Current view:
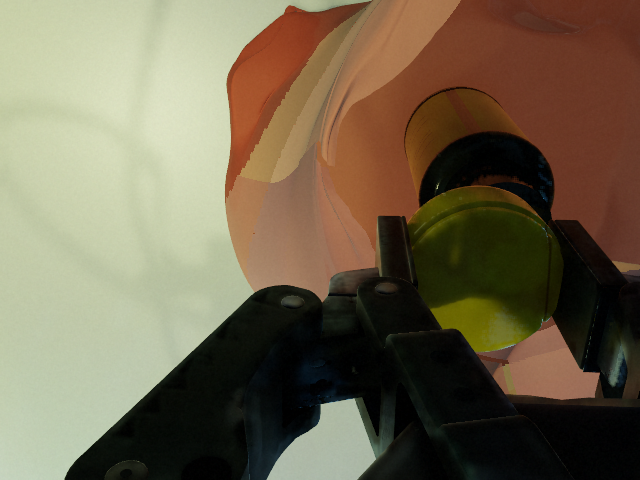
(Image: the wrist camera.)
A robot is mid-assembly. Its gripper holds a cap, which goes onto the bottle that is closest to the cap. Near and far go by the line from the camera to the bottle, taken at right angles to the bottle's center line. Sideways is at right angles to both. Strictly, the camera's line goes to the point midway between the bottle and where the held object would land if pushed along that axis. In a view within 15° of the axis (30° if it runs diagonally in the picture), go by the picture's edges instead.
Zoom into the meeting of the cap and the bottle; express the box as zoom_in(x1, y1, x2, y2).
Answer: zoom_in(330, 30, 640, 340)
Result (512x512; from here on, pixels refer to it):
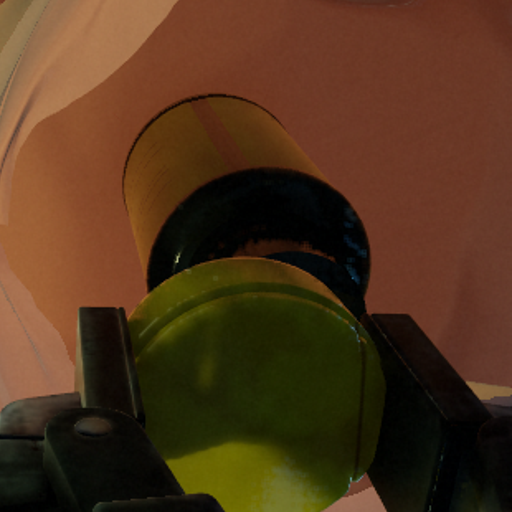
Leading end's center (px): [233, 373]
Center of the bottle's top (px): [284, 326]
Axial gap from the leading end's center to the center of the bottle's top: 43.8 mm
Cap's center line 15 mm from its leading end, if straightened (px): [250, 419]
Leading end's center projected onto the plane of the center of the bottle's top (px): [196, 272]

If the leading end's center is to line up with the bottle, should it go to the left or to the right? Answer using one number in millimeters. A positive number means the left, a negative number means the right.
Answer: -11.4

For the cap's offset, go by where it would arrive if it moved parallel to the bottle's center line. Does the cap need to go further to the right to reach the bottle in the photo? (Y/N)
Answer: Y

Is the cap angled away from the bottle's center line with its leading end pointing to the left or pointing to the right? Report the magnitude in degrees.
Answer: Left, 1 degree

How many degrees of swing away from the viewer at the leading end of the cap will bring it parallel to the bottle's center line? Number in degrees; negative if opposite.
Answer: -1

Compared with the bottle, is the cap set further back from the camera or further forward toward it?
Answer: Further forward

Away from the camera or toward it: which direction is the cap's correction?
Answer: Away from the camera.
